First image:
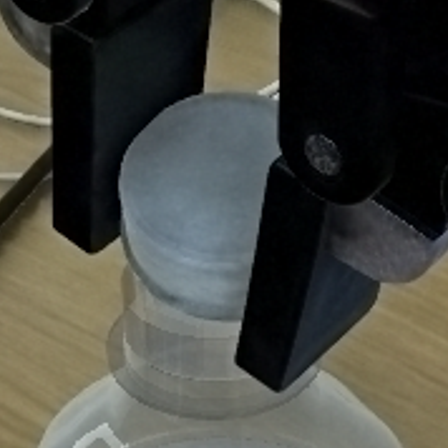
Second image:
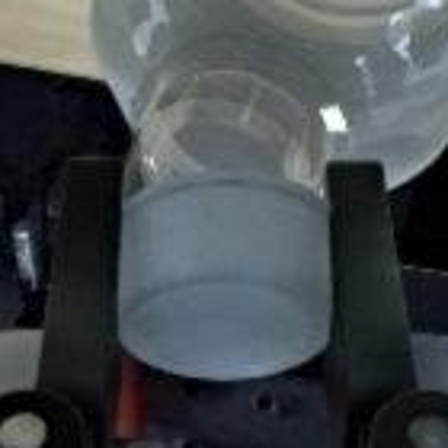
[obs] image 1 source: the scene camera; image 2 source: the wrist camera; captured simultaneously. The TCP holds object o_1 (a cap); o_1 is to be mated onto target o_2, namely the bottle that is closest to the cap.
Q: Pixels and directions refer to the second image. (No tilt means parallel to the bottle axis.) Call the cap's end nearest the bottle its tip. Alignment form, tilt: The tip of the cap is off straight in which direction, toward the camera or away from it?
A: The tip is off straight by 17° toward the camera.
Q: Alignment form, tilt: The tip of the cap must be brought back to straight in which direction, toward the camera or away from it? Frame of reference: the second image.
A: The tip must be brought back 17° away from the camera.
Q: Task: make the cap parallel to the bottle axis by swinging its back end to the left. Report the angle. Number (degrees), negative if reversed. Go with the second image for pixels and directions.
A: +18
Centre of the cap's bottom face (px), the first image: (232, 224)
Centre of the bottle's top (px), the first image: (213, 278)
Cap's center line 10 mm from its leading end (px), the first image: (227, 181)
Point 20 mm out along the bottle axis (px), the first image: (209, 150)
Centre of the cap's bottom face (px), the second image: (226, 237)
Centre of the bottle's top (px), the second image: (218, 184)
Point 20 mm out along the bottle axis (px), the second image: (176, 282)
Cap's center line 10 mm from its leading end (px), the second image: (226, 312)
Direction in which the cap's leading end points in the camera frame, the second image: [-0.03, -0.70, 0.72]
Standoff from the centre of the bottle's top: 10.3 mm
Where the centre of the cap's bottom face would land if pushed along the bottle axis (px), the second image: (245, 189)
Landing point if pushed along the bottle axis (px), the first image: (233, 288)
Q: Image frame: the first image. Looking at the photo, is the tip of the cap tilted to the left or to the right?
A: To the right.
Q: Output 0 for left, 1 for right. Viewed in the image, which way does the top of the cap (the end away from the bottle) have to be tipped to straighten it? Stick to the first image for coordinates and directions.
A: 1
